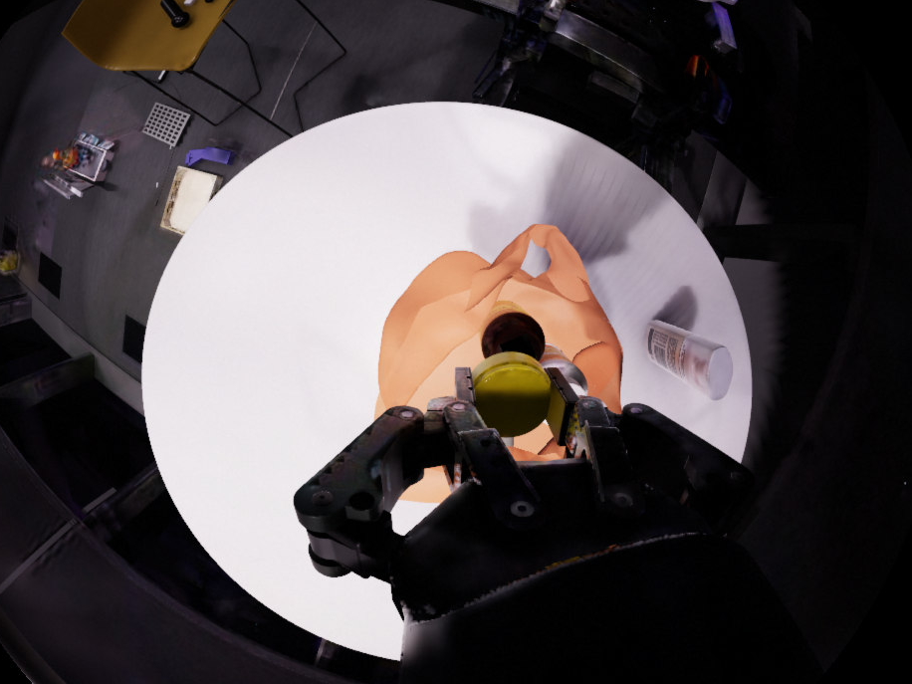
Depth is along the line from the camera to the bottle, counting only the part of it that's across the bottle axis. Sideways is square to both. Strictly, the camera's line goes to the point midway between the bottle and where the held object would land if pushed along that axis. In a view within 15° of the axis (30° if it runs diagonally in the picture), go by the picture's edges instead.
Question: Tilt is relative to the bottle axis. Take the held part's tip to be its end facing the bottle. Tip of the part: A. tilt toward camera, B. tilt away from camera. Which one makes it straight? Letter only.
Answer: B
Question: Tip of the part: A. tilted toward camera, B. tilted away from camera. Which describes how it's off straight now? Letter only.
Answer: A
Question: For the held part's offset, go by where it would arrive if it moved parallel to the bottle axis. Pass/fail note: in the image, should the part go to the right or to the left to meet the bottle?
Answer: To the right
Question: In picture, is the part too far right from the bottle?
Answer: No
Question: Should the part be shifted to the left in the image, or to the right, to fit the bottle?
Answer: It should be shifted to the right.
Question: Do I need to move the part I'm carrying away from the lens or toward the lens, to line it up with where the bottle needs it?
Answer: I need to move it away from the lens.
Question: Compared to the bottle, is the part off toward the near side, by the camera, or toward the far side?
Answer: Toward the near side, 10 mm.
